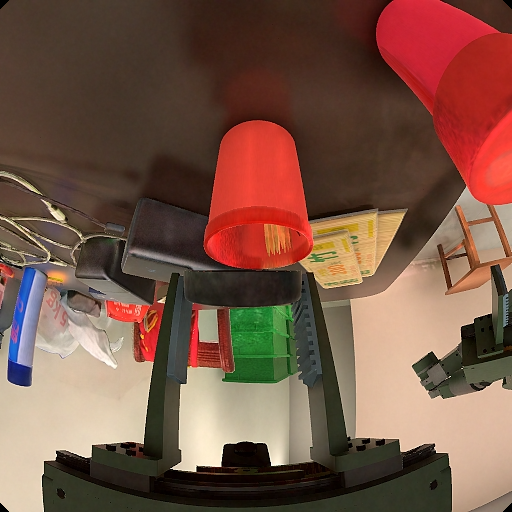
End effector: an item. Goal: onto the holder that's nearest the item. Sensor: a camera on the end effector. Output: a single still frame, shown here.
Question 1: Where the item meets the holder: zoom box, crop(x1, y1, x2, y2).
crop(130, 110, 410, 390)
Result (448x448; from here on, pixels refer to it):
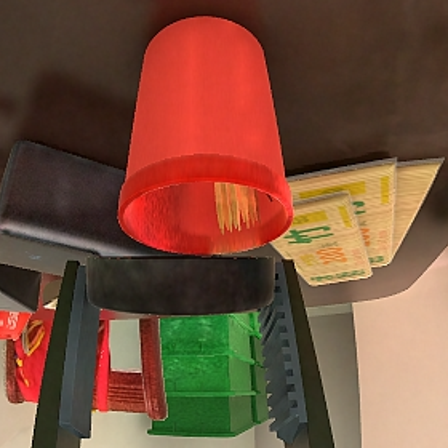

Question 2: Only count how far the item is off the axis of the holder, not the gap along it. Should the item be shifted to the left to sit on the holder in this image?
No

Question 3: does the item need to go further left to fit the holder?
no

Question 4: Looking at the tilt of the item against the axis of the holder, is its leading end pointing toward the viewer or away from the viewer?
toward

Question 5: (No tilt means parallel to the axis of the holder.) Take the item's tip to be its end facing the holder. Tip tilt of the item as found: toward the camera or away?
As found, the tip is tilted 21° toward the camera.

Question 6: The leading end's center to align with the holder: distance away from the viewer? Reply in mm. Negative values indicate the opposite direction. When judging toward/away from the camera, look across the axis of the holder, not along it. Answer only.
-0.6

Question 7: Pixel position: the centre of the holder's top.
(205, 224)

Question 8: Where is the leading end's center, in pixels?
(180, 257)

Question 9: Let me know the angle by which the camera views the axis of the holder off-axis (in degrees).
65

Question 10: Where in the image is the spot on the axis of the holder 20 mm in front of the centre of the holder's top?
(206, 292)

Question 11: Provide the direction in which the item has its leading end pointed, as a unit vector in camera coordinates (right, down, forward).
[0.00, -1.00, 0.05]

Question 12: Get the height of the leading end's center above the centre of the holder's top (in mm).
9.8

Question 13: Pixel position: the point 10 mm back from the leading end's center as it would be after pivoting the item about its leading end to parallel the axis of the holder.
(179, 292)

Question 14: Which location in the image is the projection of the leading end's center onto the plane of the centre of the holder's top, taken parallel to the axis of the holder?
(181, 225)
